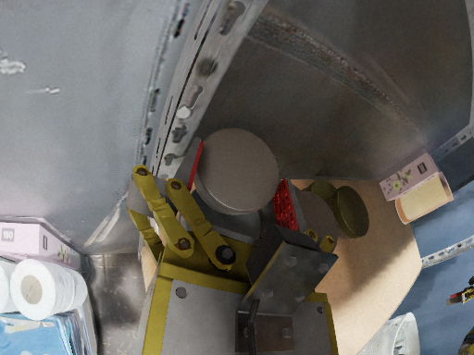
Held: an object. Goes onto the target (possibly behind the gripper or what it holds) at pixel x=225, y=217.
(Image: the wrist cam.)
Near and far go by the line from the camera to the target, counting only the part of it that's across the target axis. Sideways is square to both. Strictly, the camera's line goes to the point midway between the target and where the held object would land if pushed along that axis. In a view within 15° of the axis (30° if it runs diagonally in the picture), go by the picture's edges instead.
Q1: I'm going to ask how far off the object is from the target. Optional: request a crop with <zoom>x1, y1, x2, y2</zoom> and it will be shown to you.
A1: <zoom>110, 70, 360, 320</zoom>
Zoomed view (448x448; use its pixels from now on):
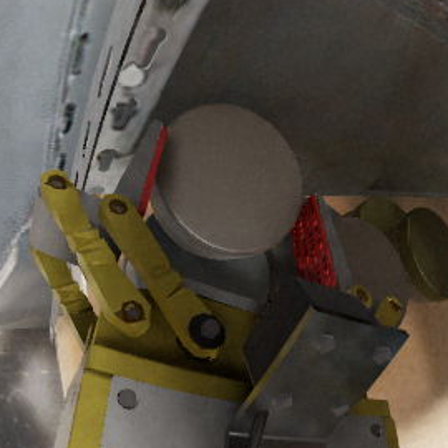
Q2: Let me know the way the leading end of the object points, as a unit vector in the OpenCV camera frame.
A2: [-0.41, 0.30, 0.86]
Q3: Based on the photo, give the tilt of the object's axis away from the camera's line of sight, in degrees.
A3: 29.4°
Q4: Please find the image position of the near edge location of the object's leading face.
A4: (166, 234)
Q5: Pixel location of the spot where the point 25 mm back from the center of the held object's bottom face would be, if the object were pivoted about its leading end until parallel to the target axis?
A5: (238, 164)
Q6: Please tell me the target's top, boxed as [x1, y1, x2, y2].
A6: [135, 197, 270, 336]
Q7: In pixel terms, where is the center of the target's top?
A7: (207, 263)
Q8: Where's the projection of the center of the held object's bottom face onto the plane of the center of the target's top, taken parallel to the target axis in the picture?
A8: (205, 202)
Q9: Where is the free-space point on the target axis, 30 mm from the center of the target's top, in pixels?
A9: (233, 242)
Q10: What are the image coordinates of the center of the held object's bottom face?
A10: (216, 189)
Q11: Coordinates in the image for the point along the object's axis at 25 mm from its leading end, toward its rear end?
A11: (236, 173)
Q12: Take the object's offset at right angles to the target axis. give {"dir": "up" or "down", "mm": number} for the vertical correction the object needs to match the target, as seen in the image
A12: {"dir": "down", "mm": 24.6}
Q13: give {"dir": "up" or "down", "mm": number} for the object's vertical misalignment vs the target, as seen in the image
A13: {"dir": "up", "mm": 24.6}
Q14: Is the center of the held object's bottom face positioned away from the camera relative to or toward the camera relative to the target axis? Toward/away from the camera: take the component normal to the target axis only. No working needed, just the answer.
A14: Away
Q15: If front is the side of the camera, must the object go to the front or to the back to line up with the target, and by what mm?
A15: To the front, 27.2 mm.
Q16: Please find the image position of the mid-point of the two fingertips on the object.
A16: (233, 166)
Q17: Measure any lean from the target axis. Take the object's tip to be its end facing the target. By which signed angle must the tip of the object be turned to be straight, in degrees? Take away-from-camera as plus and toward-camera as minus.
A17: -10.3°
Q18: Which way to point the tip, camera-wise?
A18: Toward the camera.
